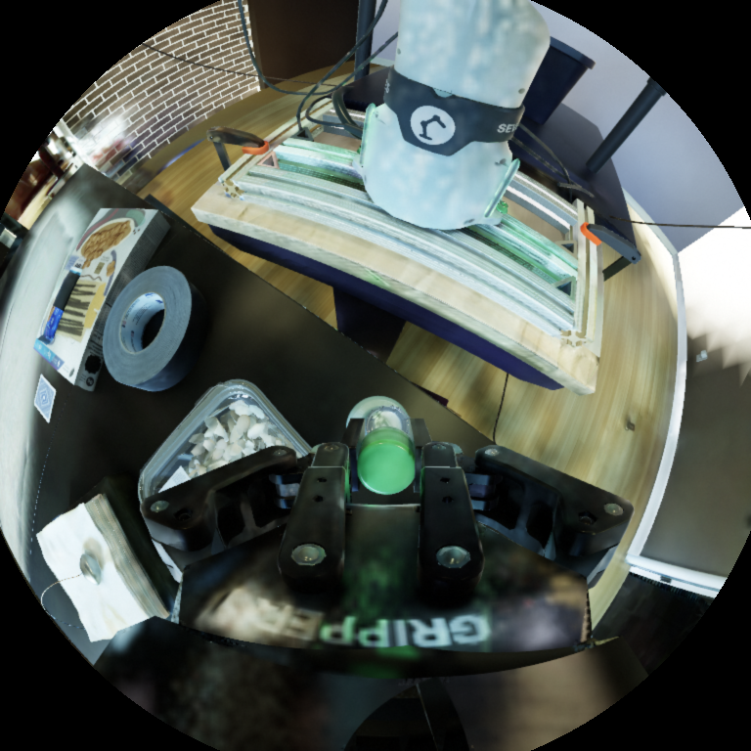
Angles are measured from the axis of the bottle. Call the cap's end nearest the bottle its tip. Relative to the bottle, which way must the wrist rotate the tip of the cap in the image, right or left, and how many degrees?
Left, 7 degrees
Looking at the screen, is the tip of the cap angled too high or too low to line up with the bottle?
Too high
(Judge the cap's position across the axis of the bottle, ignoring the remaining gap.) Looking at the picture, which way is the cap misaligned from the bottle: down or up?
Down
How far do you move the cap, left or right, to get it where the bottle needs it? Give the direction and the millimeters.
3.3 mm right
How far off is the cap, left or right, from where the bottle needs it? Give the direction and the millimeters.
3.3 mm left
